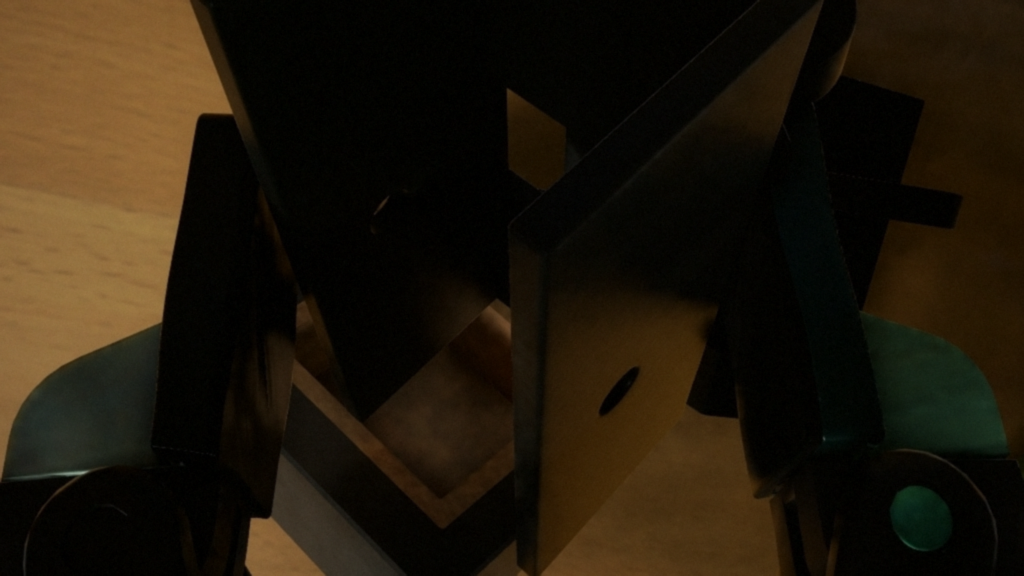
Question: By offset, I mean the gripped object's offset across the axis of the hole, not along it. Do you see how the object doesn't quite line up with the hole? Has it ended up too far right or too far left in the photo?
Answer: It's ended up too far right.
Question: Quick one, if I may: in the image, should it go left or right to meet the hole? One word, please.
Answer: left
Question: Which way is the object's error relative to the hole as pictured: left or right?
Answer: Right
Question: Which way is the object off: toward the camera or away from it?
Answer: Toward the camera, 12.5 mm.
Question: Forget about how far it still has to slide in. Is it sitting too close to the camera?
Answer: Yes
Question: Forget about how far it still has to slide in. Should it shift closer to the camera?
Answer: No
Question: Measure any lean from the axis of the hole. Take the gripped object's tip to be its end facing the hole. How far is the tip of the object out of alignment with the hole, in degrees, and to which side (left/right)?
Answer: 10 degrees, right
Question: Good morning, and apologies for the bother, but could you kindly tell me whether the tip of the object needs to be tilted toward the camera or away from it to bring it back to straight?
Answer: Toward
